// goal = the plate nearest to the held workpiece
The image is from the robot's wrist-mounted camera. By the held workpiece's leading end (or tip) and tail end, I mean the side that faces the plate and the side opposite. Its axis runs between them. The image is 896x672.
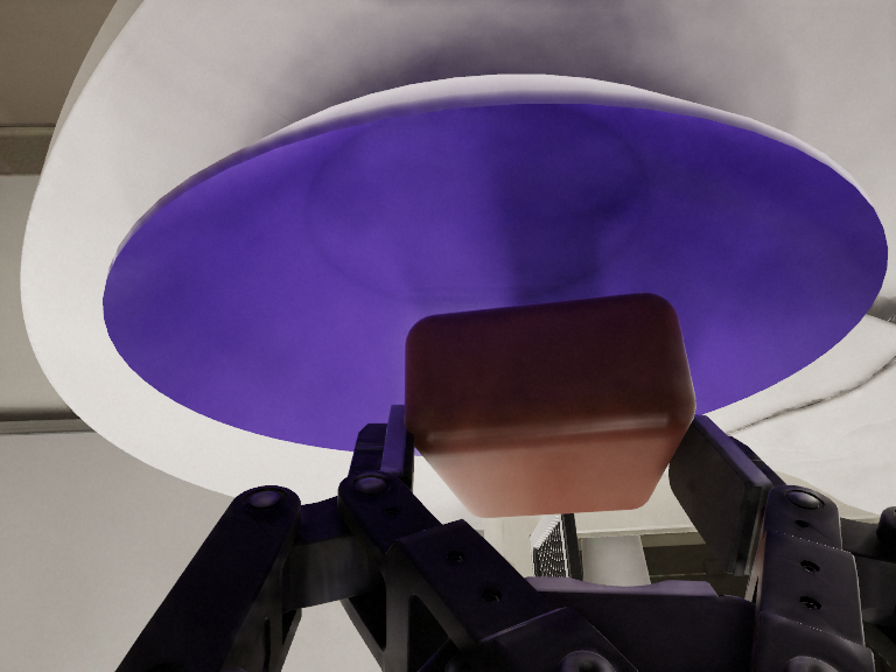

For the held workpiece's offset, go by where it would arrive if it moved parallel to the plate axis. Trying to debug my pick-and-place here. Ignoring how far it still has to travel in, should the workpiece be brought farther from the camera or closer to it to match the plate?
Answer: Closer
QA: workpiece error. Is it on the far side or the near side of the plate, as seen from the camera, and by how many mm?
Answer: Far side, 9.7 mm
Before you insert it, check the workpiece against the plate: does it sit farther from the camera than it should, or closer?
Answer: Farther
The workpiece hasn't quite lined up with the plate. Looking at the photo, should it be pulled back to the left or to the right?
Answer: It should be pulled back to the left.
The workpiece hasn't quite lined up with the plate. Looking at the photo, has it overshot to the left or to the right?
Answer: It has overshot to the right.
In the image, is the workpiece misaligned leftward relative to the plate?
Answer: No
